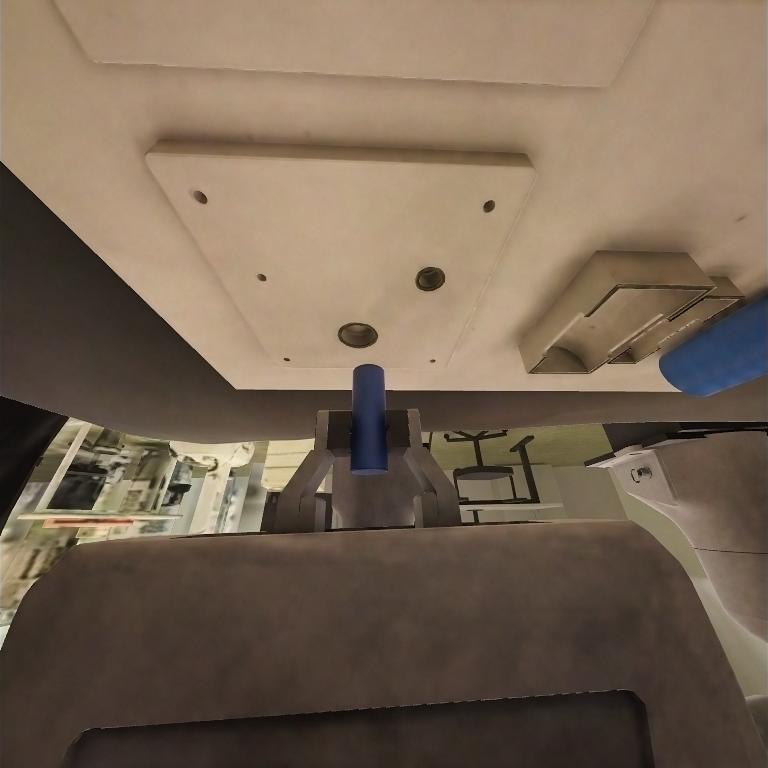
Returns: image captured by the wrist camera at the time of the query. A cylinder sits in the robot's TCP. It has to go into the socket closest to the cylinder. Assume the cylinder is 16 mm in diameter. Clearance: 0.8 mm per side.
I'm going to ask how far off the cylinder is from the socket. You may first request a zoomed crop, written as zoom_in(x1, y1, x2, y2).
zoom_in(260, 300, 450, 490)
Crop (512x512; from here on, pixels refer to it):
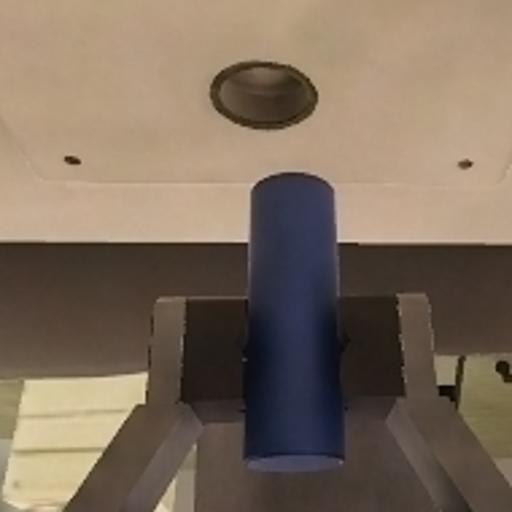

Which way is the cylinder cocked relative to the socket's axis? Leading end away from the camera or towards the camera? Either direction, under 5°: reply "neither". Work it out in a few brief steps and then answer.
Leading end at [292, 193]
30 mm back along its center line: [294, 346]
If it were straight, that would be at [289, 346]
The difference has a component of 0.0 px away from the camera
At about 1.91 px/mm, that's 0.0 / 1.91 = 0.0 mm
Its rear end leans asin(0.0 / 30) = 0° that way
=> neither

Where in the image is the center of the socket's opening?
[264, 98]

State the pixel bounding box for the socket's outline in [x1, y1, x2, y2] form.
[219, 68, 308, 125]

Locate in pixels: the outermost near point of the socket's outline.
[264, 68]

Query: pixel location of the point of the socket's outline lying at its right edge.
[309, 100]

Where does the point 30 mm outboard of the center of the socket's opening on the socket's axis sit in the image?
[258, 230]

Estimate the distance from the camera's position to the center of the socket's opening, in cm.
14.3 cm

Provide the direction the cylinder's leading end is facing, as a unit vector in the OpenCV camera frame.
[-0.04, -0.88, 0.47]

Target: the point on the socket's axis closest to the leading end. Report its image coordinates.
[260, 188]

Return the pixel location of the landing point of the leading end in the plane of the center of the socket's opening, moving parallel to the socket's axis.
[294, 103]
